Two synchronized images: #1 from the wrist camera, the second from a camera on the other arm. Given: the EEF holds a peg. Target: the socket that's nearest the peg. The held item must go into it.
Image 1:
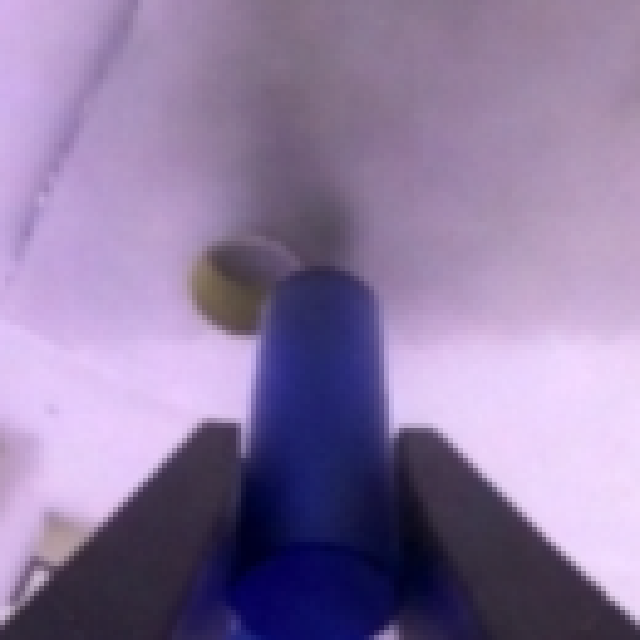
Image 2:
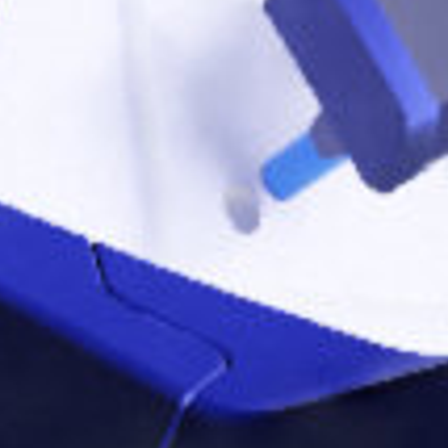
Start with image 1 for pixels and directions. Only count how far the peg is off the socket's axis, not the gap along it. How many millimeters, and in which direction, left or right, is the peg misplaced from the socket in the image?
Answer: 10 mm, right
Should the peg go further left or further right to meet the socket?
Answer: left
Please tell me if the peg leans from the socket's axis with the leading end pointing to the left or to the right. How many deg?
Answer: 1° right
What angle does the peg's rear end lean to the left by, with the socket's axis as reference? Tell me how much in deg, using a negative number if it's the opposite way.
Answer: 1
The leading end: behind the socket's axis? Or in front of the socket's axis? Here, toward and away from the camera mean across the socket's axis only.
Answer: in front
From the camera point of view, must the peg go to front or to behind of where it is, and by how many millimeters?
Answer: To behind, 3 mm
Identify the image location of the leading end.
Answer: [321, 317]
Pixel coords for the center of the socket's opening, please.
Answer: [248, 288]
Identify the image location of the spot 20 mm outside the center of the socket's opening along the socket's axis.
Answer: [237, 370]
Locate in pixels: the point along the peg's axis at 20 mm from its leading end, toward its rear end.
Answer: [319, 410]
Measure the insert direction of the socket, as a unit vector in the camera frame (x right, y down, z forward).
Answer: [0.00, -0.33, 0.94]
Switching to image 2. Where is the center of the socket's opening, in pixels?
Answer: [242, 209]
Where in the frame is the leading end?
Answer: [277, 179]
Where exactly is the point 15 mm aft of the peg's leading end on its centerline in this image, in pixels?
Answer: [306, 160]
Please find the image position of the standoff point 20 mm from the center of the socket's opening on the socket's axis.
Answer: [281, 184]
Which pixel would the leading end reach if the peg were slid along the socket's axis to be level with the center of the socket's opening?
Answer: [257, 193]
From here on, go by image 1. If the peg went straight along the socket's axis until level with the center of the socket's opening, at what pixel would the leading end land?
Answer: [321, 276]
